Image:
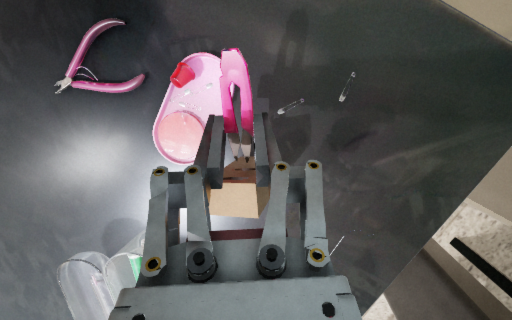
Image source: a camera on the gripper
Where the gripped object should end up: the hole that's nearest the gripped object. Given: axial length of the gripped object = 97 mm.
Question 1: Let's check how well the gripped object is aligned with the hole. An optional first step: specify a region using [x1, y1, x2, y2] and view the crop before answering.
[190, 80, 300, 190]
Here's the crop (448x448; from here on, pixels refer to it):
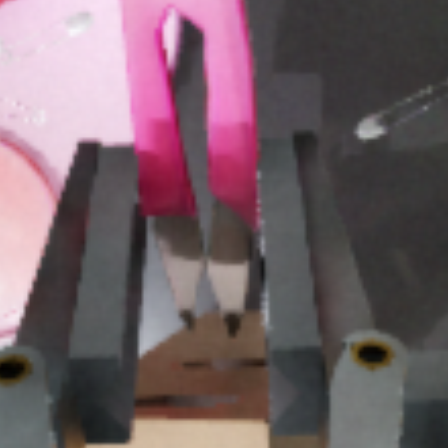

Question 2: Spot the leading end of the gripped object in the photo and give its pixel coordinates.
(213, 339)

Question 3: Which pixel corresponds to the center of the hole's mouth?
(225, 364)

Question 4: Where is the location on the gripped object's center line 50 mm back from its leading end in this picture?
(194, 137)

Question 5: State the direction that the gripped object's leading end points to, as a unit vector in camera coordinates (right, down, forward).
[0.03, 0.77, 0.64]

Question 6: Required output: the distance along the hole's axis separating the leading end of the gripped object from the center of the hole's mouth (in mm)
5.5 mm

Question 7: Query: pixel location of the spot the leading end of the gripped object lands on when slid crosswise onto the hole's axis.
(223, 340)

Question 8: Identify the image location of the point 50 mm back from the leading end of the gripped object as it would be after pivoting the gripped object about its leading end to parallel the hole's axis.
(191, 108)

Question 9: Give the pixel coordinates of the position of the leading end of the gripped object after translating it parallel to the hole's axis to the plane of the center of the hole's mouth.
(215, 362)

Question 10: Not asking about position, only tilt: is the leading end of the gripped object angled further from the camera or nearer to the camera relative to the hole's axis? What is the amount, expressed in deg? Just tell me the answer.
further, 26 degrees

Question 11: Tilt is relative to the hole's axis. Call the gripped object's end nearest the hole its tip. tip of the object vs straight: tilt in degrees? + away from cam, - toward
+26°

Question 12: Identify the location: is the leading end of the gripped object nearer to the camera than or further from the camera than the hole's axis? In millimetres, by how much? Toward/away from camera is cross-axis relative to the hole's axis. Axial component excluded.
Can't tell exactly from this view: somewhere between 9.0 mm nearer and 6.0 mm further. I'd look again from closer, or from another side.
